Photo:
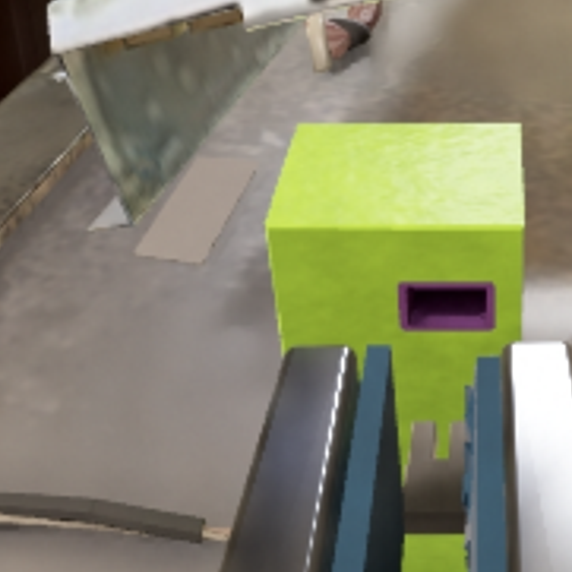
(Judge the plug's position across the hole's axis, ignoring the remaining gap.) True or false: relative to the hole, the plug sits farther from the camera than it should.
False

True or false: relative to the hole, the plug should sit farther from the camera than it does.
True

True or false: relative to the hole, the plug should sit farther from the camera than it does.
True
